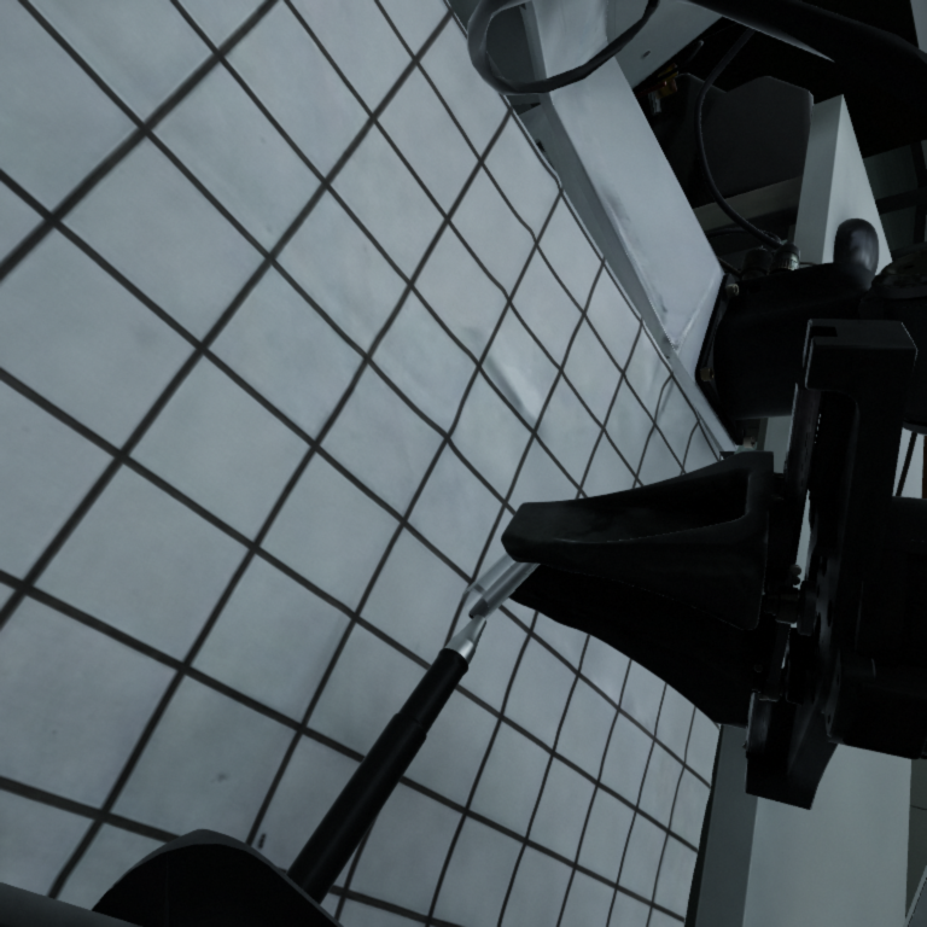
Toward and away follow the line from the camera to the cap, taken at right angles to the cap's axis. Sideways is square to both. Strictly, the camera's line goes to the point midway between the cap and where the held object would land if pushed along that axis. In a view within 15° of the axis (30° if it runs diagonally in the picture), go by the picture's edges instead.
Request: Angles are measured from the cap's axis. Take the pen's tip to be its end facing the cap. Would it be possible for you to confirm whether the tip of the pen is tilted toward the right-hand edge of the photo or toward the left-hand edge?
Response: It is tilted toward the left-hand edge.
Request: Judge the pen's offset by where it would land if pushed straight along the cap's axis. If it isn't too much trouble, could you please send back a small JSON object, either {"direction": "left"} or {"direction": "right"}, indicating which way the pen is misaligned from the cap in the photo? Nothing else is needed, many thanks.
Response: {"direction": "right"}
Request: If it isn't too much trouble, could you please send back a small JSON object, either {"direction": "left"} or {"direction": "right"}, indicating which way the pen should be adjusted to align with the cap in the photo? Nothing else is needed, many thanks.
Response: {"direction": "left"}
